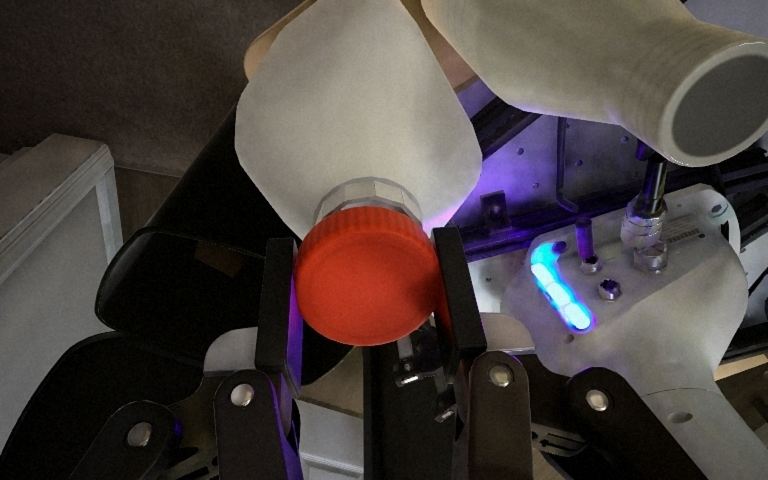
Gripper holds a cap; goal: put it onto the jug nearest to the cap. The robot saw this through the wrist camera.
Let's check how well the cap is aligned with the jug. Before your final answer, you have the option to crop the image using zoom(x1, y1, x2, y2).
zoom(250, 170, 440, 360)
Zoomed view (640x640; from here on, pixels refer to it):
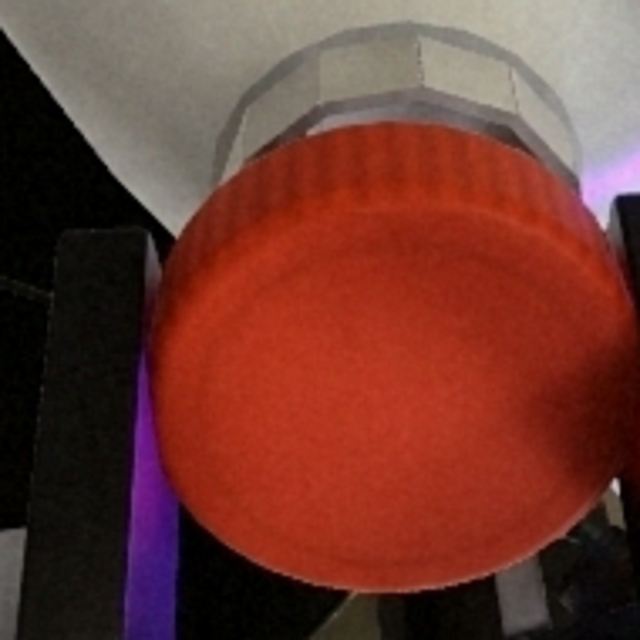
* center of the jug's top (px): (405, 250)
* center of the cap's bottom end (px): (391, 322)
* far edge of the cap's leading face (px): (403, 499)
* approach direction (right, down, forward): [-0.07, -0.59, 0.81]
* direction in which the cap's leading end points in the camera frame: [-0.08, -0.51, 0.86]
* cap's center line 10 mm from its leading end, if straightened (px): (396, 401)
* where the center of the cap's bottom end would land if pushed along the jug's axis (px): (387, 251)

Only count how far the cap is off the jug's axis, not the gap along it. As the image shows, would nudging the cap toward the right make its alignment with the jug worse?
No

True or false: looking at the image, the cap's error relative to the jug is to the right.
False

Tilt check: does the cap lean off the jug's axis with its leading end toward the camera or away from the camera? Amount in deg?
away, 5°

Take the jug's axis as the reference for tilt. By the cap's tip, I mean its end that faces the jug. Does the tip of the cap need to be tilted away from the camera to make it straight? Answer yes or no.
no
